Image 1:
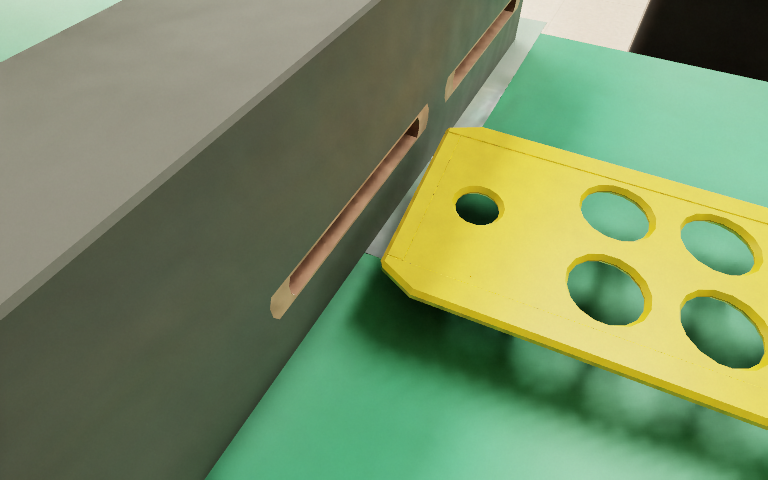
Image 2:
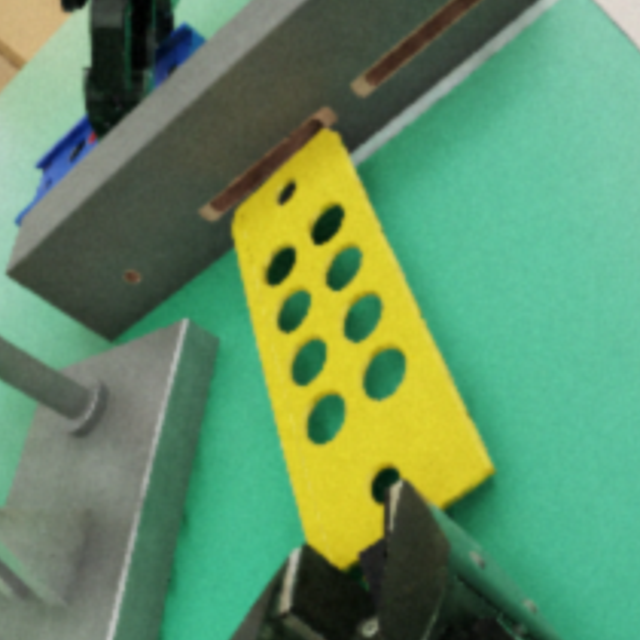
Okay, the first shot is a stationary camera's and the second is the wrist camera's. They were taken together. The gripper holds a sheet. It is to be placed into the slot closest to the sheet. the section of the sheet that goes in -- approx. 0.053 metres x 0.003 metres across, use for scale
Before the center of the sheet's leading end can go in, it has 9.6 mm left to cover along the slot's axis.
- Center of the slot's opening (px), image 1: (364, 195)
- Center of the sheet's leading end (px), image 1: (417, 189)
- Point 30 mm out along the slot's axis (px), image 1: (492, 243)
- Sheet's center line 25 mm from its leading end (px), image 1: (526, 224)
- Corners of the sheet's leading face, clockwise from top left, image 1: (448, 123), (446, 133), (377, 272), (377, 264)
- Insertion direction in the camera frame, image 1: [-0.88, -0.36, 0.31]
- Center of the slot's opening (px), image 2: (265, 167)
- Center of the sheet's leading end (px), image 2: (280, 171)
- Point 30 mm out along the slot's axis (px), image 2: (268, 218)
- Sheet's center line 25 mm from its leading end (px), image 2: (293, 213)
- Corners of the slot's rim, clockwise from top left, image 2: (208, 205), (315, 115), (327, 126), (220, 214)
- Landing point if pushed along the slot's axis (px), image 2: (279, 155)
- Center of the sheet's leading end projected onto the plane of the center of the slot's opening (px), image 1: (379, 176)
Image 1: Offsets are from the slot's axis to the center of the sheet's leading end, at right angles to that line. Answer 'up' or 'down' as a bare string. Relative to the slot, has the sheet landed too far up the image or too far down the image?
up
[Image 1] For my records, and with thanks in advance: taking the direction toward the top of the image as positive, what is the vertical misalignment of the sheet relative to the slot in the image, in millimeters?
+5.3 mm
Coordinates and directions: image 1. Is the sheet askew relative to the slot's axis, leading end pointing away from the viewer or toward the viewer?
Toward
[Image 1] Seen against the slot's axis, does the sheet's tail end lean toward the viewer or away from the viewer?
Away
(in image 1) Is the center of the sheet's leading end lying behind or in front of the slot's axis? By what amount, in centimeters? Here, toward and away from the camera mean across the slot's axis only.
0.46 cm behind
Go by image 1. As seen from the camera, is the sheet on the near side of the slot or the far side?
far
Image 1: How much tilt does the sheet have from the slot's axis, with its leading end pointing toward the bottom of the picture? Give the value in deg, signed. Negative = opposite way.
+2
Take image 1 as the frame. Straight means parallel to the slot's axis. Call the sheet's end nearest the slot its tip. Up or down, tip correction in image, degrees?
Up 2°
